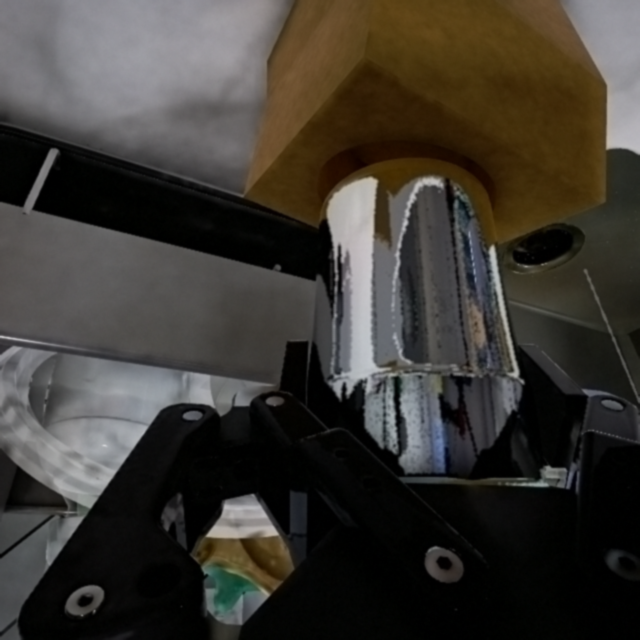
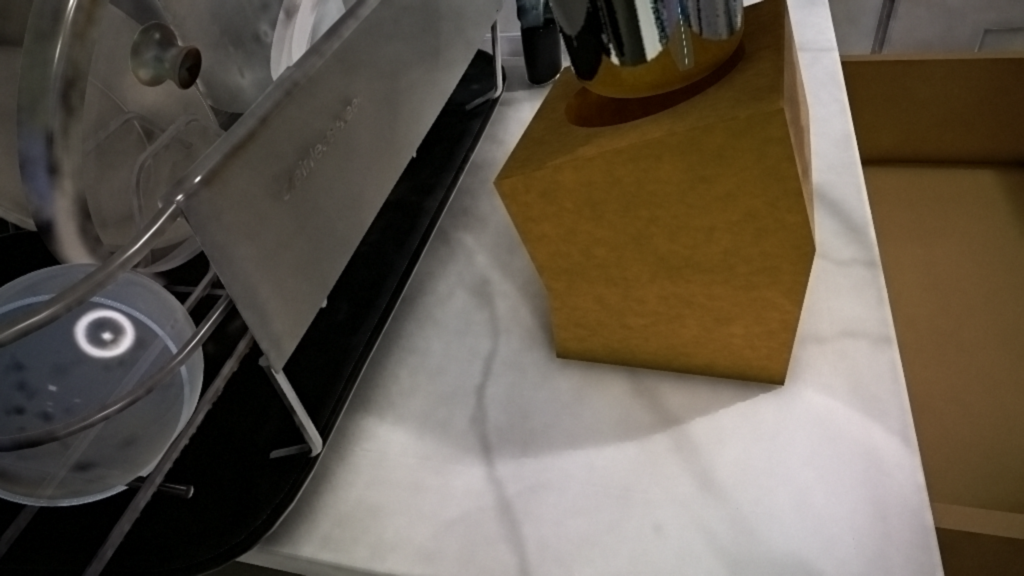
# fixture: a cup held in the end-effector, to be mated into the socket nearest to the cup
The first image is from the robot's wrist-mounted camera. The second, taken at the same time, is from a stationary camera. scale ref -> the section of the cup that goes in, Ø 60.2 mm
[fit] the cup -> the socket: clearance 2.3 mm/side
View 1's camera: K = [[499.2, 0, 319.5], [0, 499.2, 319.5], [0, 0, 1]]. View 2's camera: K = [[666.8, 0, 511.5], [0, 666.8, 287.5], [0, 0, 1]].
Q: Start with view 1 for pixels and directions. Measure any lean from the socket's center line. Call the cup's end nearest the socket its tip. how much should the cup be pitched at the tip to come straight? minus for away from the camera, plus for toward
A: +2.6°
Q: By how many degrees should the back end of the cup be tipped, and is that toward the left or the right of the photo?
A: 9.9°, toward the left.
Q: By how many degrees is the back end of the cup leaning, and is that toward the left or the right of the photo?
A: 9.9°, toward the right.
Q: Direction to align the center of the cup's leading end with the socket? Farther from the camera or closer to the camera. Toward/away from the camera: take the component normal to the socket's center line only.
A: farther
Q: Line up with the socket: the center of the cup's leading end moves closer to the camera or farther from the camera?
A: farther
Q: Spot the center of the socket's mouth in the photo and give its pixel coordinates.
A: (403, 198)
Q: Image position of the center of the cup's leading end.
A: (401, 203)
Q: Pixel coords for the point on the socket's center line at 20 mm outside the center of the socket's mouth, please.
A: (396, 247)
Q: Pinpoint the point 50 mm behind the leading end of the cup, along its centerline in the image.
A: (410, 338)
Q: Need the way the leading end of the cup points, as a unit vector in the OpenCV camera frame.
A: [0.01, -0.94, 0.35]
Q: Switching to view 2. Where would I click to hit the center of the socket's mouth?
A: (650, 78)
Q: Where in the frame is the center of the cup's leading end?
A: (657, 58)
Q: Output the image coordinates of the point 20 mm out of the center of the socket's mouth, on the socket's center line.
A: (632, 23)
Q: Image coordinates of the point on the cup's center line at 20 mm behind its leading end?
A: (646, 2)
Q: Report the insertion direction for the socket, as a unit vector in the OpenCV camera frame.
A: [0.41, 0.76, 0.50]
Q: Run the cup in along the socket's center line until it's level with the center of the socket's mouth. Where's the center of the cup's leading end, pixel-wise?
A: (662, 72)
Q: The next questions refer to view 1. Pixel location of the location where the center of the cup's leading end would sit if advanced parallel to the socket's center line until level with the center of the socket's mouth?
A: (403, 190)
